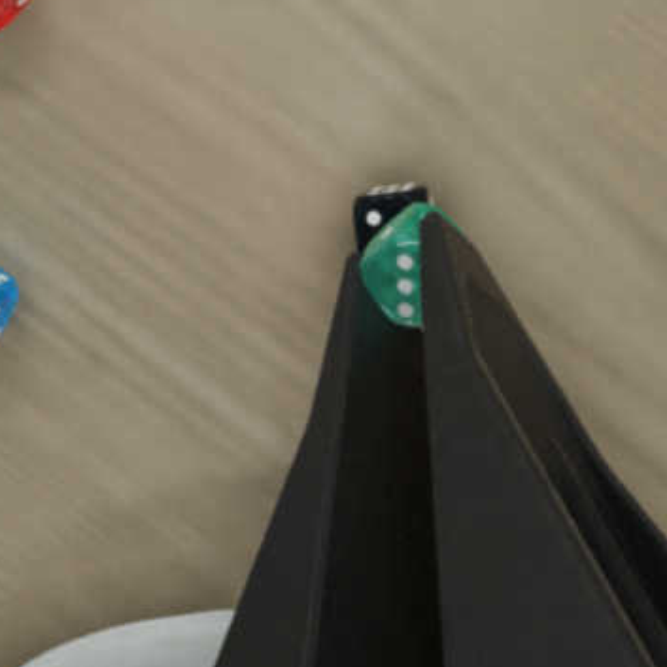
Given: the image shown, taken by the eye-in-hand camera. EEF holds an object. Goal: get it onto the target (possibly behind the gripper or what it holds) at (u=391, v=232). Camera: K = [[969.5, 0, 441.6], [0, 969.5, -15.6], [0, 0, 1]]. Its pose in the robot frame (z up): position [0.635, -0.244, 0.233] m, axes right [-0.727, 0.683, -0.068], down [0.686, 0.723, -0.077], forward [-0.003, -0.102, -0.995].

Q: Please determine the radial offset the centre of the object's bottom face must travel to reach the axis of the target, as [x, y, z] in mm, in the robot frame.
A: [5.5, -4.7, 0.0]
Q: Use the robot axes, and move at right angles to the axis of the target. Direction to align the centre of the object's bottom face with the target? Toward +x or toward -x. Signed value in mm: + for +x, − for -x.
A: 5.5
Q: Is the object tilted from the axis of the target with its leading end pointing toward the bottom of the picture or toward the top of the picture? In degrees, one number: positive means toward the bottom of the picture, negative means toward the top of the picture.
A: -18
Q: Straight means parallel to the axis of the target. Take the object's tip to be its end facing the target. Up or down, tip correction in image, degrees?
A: Down 18°
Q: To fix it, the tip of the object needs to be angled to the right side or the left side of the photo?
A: It needs to be angled to the left side.
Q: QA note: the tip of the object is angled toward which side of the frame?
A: Right
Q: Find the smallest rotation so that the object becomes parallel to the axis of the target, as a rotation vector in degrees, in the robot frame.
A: [7, -19, 0]
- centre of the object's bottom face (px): (426, 242)
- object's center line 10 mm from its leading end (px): (411, 273)
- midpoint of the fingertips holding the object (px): (416, 250)
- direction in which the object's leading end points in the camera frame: [0.22, -0.24, 0.95]
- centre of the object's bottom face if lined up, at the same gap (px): (384, 244)
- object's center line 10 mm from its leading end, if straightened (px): (421, 254)
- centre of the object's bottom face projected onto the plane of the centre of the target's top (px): (431, 231)
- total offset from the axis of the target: 7.2 mm
